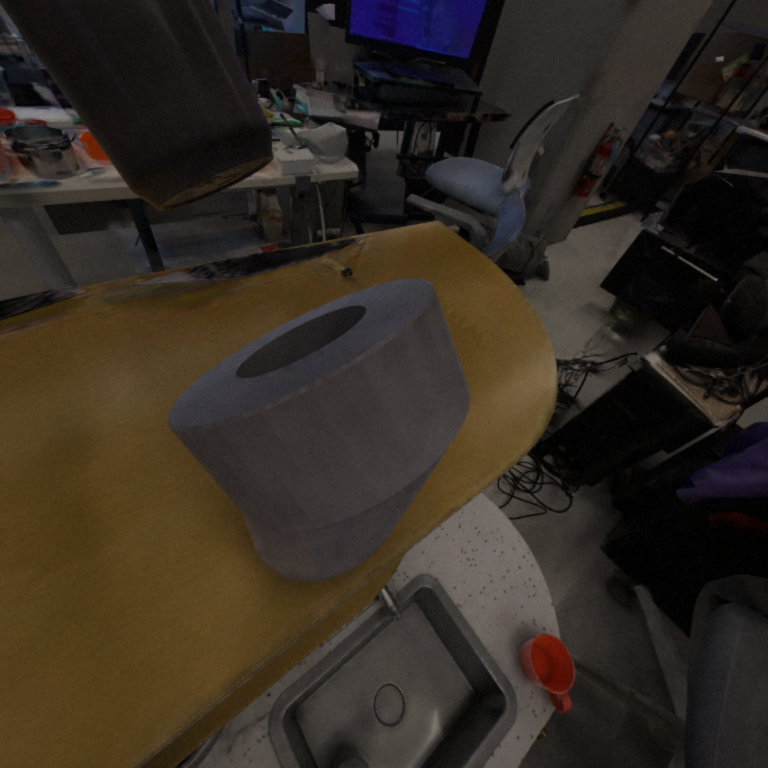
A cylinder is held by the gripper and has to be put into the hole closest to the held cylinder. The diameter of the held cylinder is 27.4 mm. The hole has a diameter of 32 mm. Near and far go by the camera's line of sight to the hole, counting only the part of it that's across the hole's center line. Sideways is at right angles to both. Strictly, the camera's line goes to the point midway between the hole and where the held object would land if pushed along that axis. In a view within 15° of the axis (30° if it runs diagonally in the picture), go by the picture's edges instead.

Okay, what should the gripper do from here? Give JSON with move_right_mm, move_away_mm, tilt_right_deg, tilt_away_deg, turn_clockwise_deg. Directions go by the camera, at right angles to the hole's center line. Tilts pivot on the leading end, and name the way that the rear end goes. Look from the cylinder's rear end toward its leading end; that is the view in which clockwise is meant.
{"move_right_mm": -0.5, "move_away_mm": -2.1, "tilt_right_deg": 1, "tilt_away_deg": 5, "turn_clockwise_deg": 0}
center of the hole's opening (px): x=301, y=338
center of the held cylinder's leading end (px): x=217, y=184
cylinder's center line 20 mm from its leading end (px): x=141, y=52
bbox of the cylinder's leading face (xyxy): [155, 155, 276, 212]
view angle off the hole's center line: 78°
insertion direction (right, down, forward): [0.39, 0.82, 0.42]
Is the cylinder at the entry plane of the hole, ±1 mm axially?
no
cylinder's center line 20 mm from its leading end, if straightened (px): x=146, y=57
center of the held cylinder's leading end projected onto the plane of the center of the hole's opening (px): x=302, y=335
